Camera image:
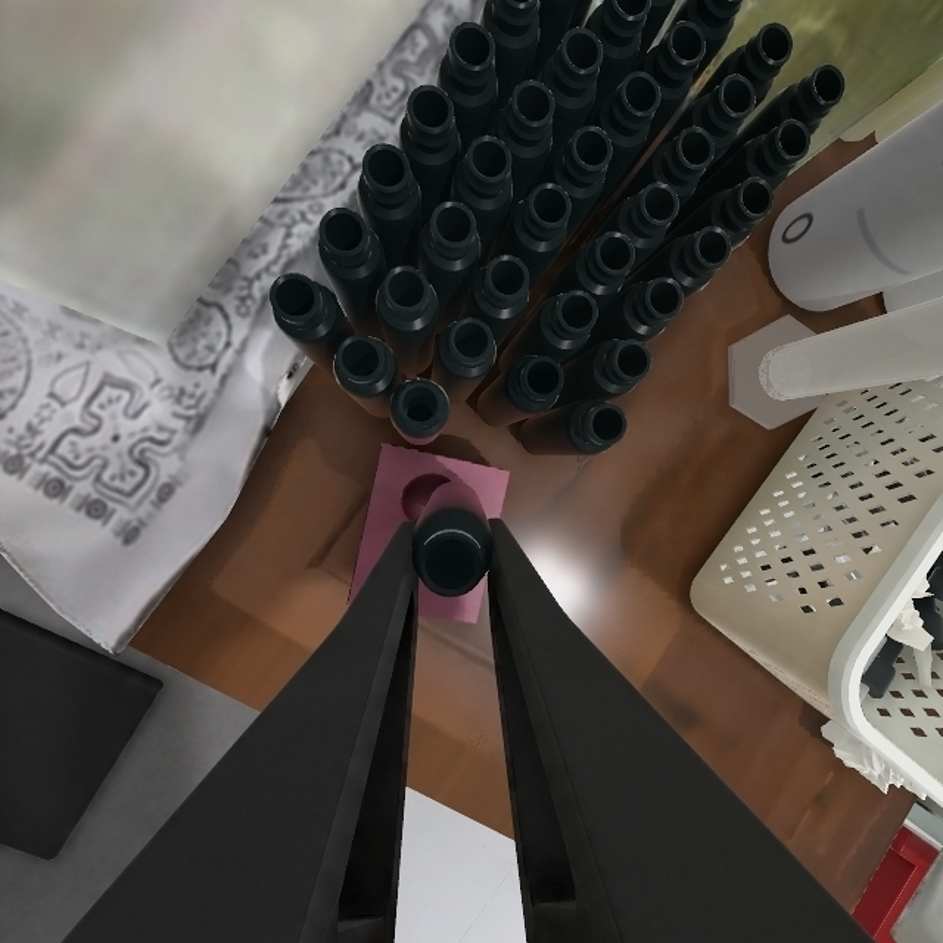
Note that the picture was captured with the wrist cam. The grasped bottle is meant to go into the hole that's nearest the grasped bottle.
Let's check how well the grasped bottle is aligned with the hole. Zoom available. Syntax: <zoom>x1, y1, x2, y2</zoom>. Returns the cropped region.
<zoom>370, 400, 550, 580</zoom>
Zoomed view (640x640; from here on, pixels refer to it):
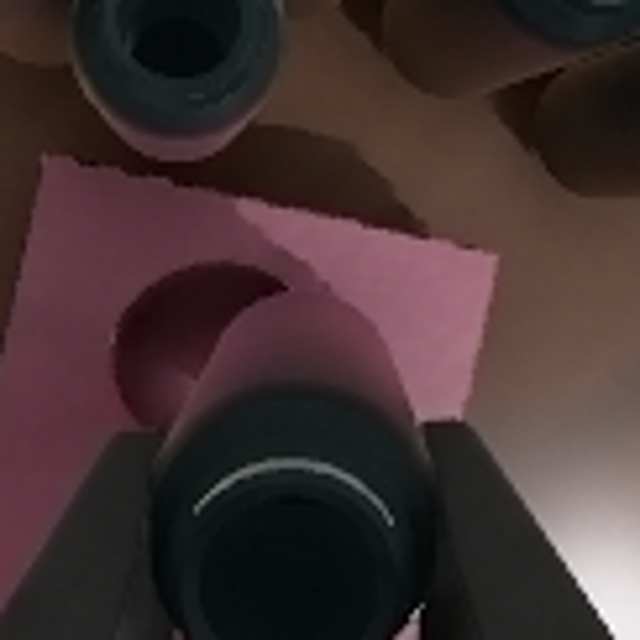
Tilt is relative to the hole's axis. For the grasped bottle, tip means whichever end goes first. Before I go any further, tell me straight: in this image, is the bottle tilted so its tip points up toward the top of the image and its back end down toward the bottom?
Yes
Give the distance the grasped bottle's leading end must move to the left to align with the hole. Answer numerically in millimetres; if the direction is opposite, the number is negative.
8
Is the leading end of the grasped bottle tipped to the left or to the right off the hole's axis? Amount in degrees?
6.2° right
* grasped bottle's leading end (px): [302, 381]
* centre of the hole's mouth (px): [218, 372]
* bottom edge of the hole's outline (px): [219, 482]
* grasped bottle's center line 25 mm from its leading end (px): [298, 432]
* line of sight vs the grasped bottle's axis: 9.8°
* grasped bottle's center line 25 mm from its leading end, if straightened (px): [331, 422]
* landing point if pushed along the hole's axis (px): [299, 377]
